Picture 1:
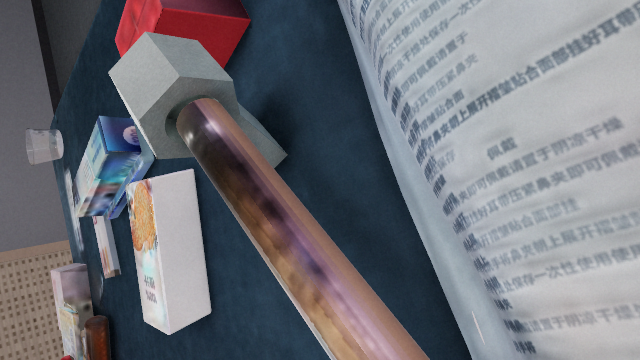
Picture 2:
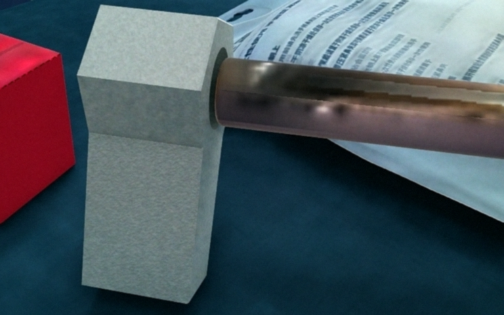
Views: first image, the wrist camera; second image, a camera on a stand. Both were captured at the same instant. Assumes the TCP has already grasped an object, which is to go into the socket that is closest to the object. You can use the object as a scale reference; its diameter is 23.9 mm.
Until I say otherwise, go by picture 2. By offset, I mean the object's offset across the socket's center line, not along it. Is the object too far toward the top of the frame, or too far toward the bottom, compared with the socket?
Too far toward the bottom

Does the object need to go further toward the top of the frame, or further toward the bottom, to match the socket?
Further toward the top

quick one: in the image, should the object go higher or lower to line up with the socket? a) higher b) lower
a

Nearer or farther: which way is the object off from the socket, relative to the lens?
Farther

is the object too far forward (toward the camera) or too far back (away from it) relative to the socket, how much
too far back, 2 mm
